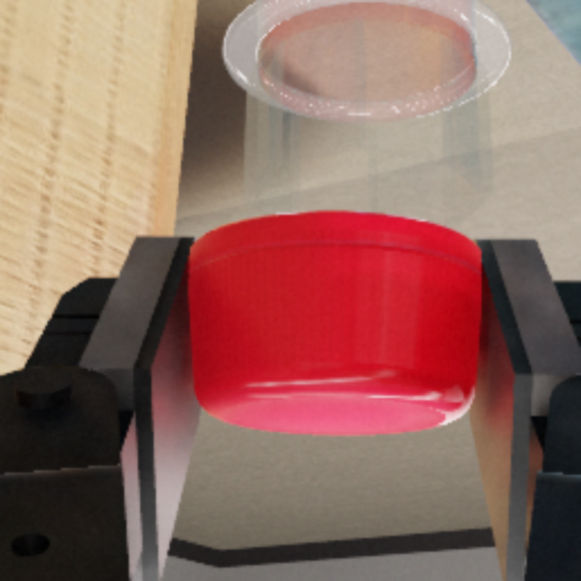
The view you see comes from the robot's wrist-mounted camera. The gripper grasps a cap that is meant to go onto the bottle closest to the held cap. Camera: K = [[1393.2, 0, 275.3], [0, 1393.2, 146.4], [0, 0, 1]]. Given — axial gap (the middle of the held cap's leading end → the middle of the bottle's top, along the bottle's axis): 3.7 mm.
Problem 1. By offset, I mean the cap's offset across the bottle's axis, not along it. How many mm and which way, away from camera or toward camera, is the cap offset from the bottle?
6.9 mm away from the camera.
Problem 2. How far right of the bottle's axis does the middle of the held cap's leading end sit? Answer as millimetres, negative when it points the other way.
-3.5
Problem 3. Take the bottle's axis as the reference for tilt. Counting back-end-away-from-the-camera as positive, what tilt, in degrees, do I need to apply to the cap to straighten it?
-4.9 degrees
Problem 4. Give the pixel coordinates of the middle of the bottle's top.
x=367, y=197
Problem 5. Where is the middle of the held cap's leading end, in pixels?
x=334, y=253
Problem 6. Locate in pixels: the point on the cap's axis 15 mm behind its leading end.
x=334, y=390
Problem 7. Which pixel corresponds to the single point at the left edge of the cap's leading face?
x=190, y=252
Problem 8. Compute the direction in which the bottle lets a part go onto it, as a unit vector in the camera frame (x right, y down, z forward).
[0.02, -0.90, 0.43]
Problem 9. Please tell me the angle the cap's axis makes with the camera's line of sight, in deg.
74.0°
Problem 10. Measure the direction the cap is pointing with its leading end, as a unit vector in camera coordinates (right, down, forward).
[0.02, -0.94, 0.35]
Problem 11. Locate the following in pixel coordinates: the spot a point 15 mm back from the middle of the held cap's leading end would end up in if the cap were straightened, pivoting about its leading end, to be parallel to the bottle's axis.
x=334, y=387
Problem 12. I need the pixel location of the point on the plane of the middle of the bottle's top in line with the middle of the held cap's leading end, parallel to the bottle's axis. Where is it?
x=334, y=221
